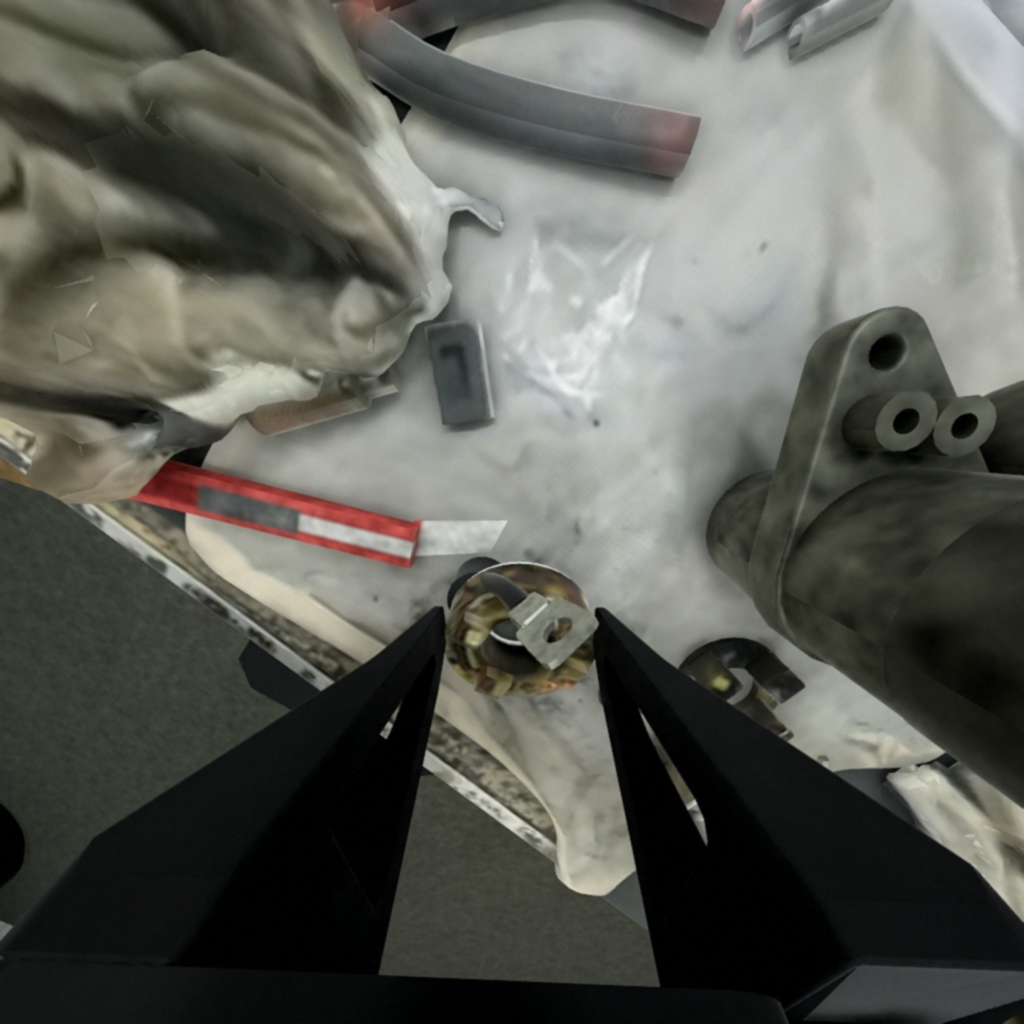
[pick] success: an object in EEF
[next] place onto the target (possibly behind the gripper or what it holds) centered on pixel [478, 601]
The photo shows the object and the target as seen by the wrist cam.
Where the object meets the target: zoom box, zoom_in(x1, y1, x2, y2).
zoom_in(330, 520, 710, 900)
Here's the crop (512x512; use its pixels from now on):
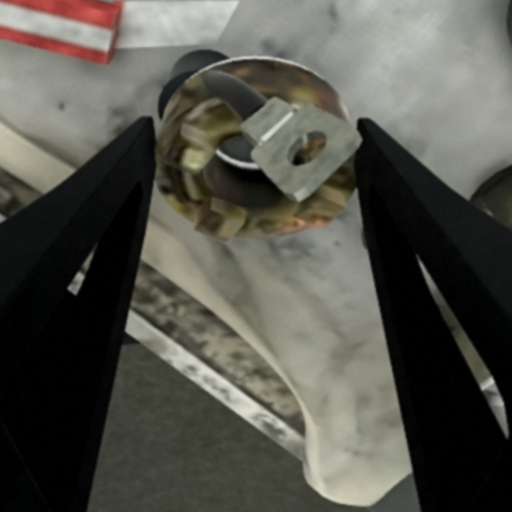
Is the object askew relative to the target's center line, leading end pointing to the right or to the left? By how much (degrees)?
1.5 degrees left
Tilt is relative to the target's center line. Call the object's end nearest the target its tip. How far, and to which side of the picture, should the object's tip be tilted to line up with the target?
1.5° to the right
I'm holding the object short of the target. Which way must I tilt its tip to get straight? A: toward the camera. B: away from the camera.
B
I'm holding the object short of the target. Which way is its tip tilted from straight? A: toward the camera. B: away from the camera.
A
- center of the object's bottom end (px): (255, 129)
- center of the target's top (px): (199, 109)
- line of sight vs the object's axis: 45.2 degrees
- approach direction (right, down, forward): [0.02, -0.24, 0.97]
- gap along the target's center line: 8 mm
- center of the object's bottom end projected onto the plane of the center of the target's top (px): (255, 114)
